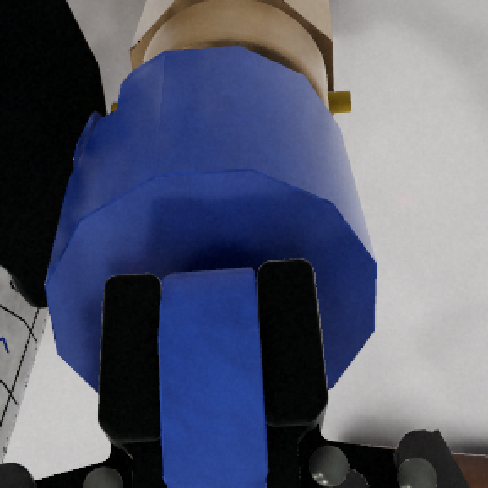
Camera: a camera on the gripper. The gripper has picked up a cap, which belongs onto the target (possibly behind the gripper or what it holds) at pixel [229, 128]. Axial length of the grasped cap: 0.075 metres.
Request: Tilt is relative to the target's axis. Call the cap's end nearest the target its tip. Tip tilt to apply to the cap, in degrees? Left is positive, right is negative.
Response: -4.2°

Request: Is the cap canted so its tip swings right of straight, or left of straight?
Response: Left

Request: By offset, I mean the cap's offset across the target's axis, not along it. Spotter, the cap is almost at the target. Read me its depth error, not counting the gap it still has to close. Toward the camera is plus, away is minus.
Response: -2 mm

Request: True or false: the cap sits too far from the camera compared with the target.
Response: True

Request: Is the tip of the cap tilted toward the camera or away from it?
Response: away

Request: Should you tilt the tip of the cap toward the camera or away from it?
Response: toward

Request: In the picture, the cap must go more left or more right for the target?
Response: More right

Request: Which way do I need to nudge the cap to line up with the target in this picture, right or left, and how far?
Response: Right, 3 mm
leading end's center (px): (211, 165)
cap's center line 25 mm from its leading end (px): (213, 245)
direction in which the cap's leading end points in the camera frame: [-0.07, -0.48, 0.87]
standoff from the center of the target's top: 10 mm
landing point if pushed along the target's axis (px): (215, 136)
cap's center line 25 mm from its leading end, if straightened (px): (201, 250)
